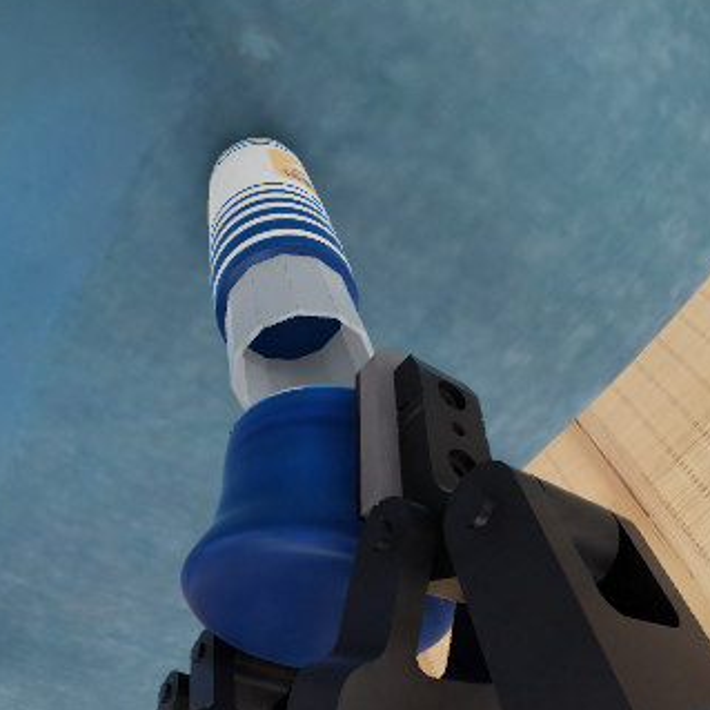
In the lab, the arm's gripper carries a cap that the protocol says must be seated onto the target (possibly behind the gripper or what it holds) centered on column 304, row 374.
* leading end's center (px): (334, 467)
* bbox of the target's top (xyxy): [232, 311, 376, 429]
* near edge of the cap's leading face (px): (311, 385)
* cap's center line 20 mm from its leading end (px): (325, 542)
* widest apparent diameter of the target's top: 146 px
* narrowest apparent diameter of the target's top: 117 px
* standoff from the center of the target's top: 40.6 mm
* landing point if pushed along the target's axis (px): (304, 362)
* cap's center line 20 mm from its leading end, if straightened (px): (354, 537)
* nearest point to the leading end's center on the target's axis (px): (333, 480)
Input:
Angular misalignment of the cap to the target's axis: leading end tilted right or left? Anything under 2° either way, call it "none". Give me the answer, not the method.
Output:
right
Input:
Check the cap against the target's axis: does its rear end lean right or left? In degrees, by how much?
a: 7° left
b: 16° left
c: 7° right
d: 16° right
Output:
b
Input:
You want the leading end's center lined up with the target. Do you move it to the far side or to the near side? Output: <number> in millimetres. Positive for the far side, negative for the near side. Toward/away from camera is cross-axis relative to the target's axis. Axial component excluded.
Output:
4.0
